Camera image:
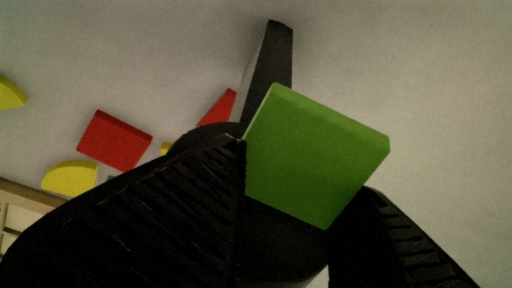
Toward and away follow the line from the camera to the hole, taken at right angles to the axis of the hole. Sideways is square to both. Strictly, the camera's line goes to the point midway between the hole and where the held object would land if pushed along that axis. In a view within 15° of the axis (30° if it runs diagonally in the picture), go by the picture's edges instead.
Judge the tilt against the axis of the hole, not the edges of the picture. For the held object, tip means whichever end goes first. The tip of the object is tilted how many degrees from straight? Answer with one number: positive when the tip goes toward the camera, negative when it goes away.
+5.5°
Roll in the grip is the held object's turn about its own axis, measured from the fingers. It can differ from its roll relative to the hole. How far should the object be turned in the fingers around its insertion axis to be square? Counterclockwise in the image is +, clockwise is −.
7.3°
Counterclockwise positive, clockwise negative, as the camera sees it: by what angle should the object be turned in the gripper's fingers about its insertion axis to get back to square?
7.3°
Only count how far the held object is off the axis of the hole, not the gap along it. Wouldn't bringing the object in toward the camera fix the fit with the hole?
No
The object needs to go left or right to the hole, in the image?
Left
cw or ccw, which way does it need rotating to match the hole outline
ccw
